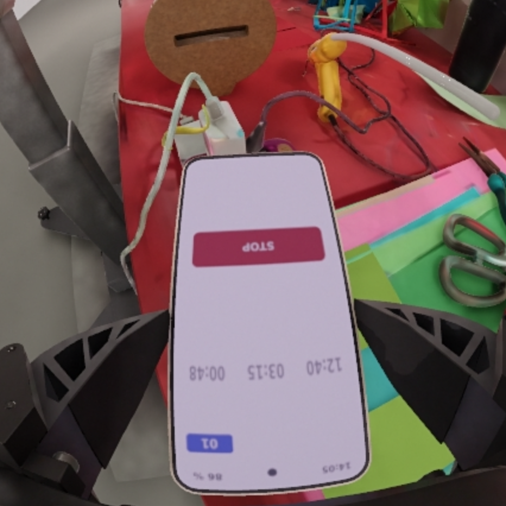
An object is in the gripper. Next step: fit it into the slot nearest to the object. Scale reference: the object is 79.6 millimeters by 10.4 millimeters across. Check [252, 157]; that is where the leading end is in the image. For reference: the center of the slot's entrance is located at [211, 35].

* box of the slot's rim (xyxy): [172, 24, 249, 47]
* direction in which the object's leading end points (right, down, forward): [-0.06, -0.85, 0.53]
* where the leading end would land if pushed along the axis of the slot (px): [220, 30]
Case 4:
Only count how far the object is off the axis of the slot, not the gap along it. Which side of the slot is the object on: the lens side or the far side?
the lens side
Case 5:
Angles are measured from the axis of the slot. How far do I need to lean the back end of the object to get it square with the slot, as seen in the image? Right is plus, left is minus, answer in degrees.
8°
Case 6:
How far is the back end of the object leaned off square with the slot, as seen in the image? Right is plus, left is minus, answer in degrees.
-8°
